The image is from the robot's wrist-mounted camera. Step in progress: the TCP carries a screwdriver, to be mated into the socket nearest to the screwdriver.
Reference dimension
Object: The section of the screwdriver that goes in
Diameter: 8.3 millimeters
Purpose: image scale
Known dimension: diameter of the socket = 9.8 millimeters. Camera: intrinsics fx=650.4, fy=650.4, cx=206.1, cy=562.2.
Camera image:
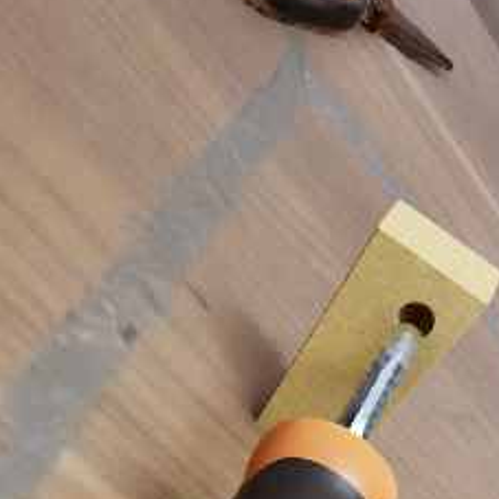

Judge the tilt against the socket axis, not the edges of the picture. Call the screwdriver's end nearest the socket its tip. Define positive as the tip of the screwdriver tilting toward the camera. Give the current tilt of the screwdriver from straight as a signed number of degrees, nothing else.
9
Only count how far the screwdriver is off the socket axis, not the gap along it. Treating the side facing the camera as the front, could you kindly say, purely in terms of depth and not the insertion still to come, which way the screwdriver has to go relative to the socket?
Toward the front
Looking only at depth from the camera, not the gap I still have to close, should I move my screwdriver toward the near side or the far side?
Toward the near side.
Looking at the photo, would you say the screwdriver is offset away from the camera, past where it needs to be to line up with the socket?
Yes
